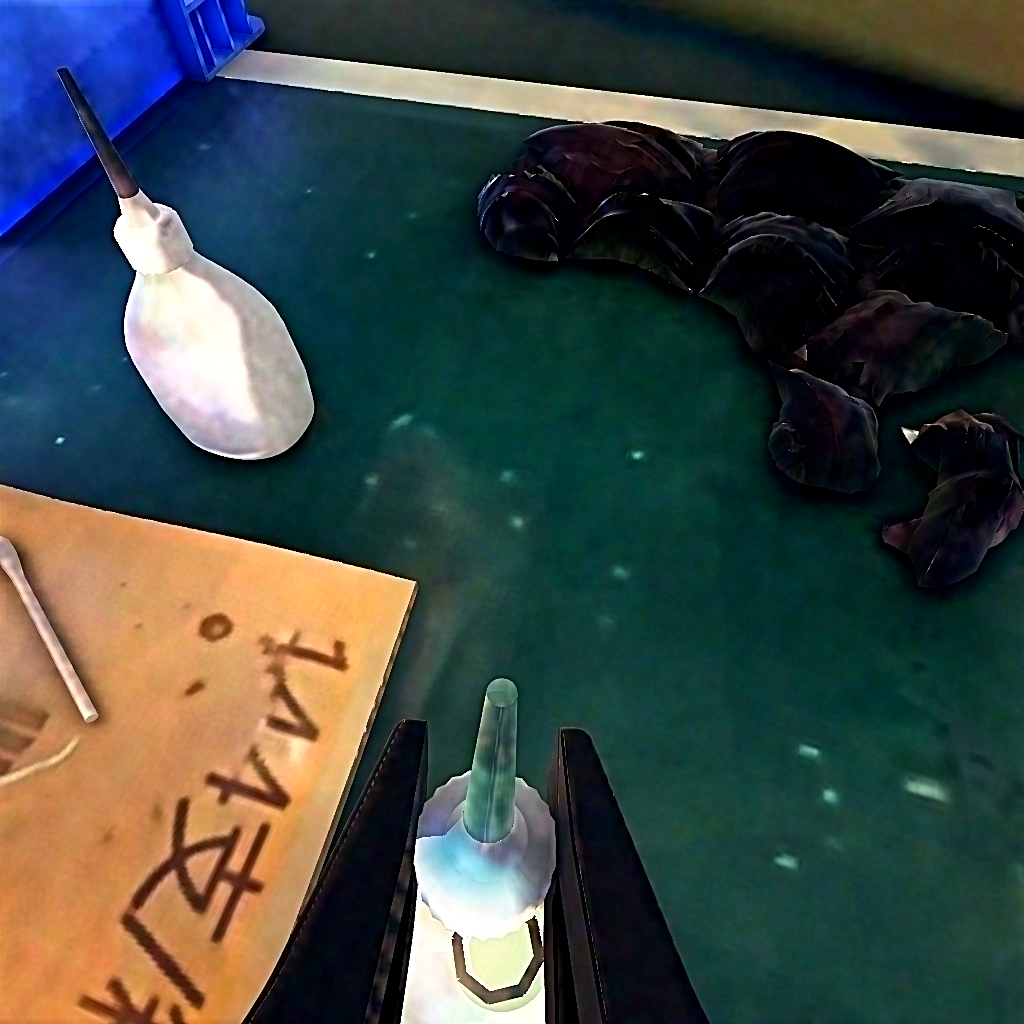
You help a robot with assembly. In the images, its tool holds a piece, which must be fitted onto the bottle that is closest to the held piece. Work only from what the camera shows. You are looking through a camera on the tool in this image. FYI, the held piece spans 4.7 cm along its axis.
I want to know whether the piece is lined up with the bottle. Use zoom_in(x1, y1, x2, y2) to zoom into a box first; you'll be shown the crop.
zoom_in(290, 614, 700, 1024)
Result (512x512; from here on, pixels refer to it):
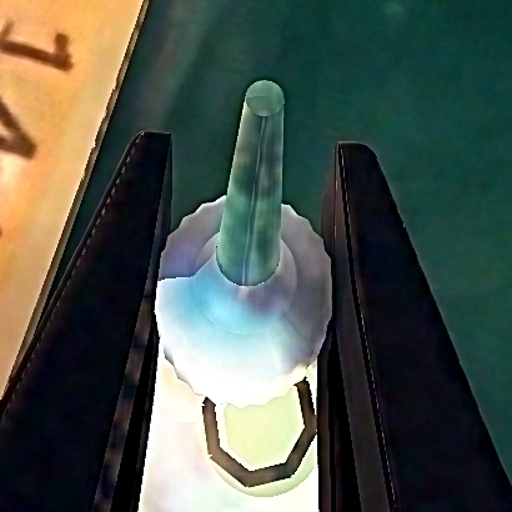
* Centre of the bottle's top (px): (259, 417)
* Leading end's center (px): (241, 312)
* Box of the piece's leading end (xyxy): [156, 225, 326, 409]
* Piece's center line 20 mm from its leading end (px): (248, 246)
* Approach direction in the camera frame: [0.05, 0.54, 0.84]
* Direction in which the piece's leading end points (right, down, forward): [-0.06, 0.63, 0.77]
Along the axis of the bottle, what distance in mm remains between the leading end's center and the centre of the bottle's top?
Unclear when looking along the axis: about 9 to 21 mm. A side view would settle it.
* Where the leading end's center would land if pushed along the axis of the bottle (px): (252, 330)
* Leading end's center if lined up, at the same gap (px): (248, 411)
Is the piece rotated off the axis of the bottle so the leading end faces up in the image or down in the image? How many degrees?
Down, 7°
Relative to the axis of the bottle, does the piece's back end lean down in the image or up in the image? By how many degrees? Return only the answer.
Up, 7°
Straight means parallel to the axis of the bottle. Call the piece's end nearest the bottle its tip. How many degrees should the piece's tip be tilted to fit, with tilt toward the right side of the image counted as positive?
6°
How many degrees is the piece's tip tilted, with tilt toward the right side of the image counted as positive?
-6°
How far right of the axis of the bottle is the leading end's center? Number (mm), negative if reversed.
-0.8
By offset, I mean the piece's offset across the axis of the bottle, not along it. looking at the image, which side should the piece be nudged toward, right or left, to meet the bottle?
right
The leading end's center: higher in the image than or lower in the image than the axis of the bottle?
Higher
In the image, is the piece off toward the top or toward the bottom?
Top
